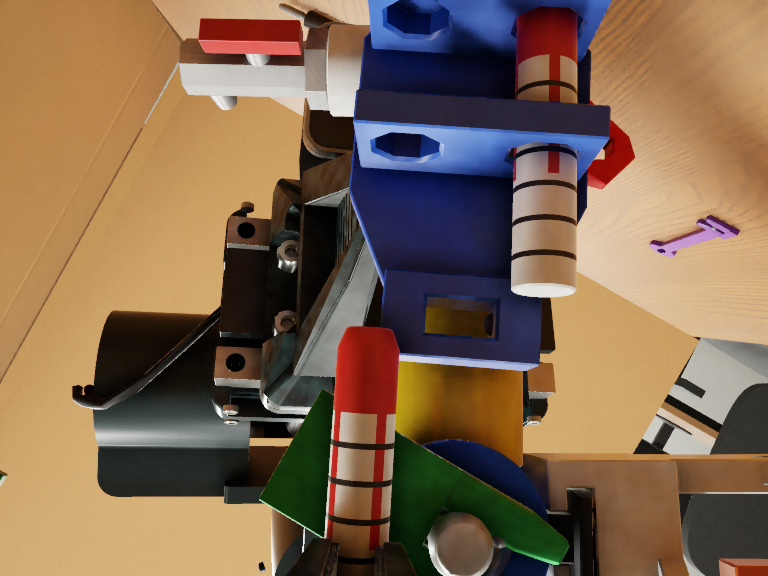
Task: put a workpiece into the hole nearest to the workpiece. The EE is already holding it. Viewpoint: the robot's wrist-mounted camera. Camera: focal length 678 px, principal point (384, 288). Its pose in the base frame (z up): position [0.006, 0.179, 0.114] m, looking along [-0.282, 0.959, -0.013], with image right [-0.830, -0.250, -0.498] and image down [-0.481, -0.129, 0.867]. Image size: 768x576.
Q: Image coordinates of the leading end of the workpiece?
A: (369, 327)
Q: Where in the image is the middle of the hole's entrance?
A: (407, 147)
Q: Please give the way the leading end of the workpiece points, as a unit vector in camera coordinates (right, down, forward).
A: [0.06, -0.99, 0.12]
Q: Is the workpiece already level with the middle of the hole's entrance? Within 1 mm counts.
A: No
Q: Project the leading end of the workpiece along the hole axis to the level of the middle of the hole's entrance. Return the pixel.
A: (382, 153)
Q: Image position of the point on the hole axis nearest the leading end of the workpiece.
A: (395, 327)
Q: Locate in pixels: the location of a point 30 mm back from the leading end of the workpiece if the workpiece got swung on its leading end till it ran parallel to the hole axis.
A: (354, 545)
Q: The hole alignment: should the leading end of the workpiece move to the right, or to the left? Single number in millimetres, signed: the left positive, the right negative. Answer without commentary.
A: -3.6
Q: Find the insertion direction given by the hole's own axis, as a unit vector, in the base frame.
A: [0.36, 0.29, -0.89]
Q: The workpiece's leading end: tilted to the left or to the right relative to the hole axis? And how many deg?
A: 0 degrees
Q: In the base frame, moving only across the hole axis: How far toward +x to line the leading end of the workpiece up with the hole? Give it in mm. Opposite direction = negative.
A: -2.1
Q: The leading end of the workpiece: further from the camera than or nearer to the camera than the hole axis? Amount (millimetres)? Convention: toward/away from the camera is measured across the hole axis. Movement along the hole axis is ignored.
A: Further, 2.9 mm
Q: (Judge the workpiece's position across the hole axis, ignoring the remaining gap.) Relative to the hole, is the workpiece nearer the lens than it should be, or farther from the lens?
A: Farther
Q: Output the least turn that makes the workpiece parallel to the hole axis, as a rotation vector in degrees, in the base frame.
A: [3, 1, 2]
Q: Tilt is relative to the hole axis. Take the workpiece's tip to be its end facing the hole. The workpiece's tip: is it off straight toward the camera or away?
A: Toward, by 4°.
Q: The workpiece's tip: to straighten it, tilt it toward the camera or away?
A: Away, by 4°.
